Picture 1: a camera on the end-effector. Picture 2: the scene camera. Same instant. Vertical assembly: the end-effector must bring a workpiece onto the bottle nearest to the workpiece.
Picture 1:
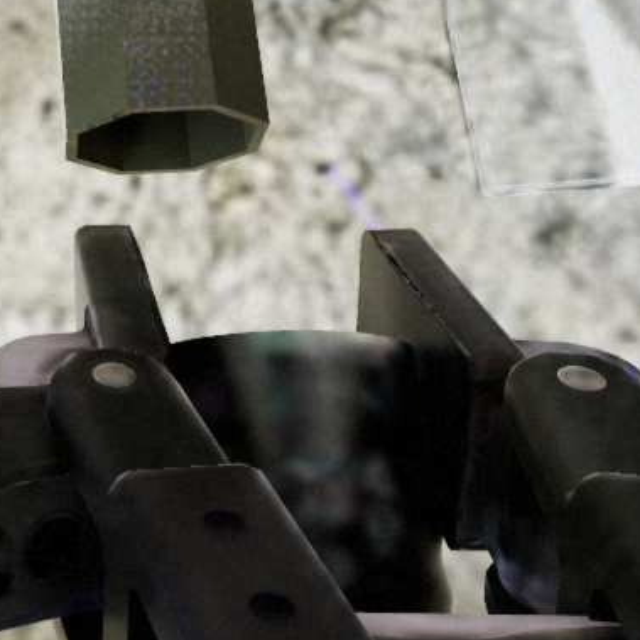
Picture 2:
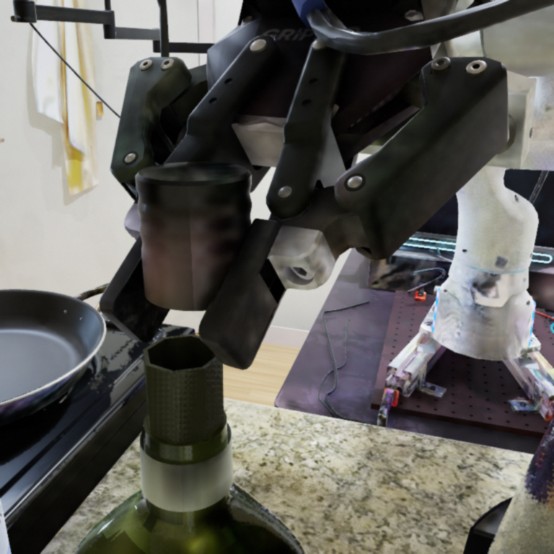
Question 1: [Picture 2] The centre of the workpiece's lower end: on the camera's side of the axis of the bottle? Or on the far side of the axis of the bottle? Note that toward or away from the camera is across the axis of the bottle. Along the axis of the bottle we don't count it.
camera's side
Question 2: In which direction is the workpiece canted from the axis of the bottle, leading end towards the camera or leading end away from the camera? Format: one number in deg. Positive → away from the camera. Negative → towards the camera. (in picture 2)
-1.0
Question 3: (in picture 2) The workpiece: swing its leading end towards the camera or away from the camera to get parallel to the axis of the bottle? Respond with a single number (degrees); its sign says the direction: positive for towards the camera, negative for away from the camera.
-1.0
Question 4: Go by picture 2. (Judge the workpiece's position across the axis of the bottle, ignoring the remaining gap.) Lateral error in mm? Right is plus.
5.7 mm
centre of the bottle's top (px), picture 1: (164, 142)
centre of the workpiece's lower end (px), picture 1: (273, 358)
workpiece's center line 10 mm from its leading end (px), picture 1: (283, 448)
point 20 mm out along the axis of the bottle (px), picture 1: (181, 305)
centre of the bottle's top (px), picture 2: (182, 352)
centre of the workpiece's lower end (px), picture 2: (199, 289)
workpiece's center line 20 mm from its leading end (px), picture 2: (196, 222)
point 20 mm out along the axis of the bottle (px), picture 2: (180, 294)
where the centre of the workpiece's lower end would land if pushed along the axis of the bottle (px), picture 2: (201, 366)
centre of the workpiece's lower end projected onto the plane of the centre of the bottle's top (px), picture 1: (245, 150)
